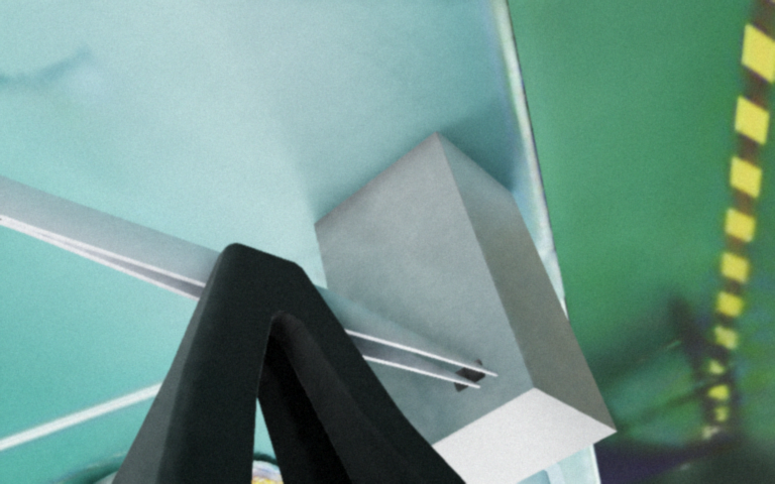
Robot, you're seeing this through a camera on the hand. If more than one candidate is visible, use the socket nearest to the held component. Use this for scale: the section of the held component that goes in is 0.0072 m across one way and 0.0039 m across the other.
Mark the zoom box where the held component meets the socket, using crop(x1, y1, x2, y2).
crop(390, 260, 580, 450)
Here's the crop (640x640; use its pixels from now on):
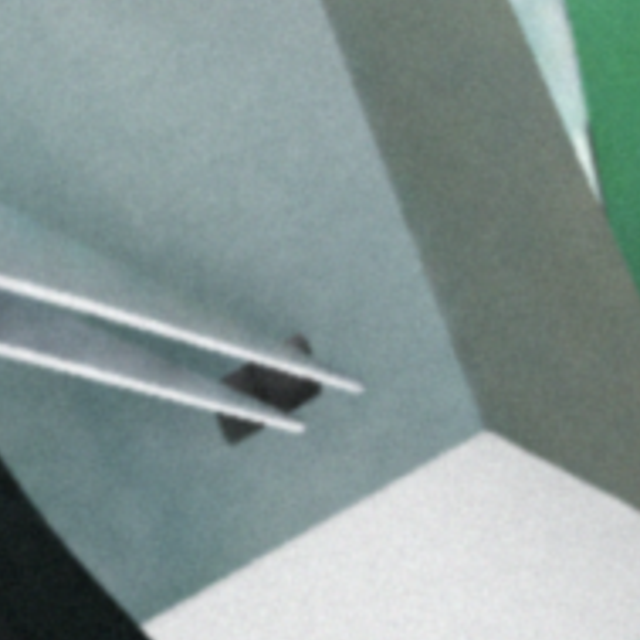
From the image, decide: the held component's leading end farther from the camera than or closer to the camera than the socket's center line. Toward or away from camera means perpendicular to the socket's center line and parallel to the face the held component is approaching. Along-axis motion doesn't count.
closer
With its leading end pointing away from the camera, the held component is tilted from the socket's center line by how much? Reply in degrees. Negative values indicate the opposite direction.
-9
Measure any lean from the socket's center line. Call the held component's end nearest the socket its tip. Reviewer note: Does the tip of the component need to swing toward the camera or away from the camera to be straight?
The tip needs to swing 9° away from the camera.
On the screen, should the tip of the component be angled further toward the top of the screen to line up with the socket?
No
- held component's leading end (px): (330, 406)
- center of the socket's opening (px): (265, 389)
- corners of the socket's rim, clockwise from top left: (207, 387), (303, 329), (325, 391), (226, 449)
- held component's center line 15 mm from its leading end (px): (160, 342)
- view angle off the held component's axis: 45°
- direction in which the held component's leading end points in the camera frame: [0.74, 0.35, 0.57]
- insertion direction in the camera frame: [0.62, 0.39, 0.68]
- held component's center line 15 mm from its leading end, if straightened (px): (193, 337)
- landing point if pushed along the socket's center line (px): (355, 419)
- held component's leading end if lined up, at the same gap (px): (240, 376)
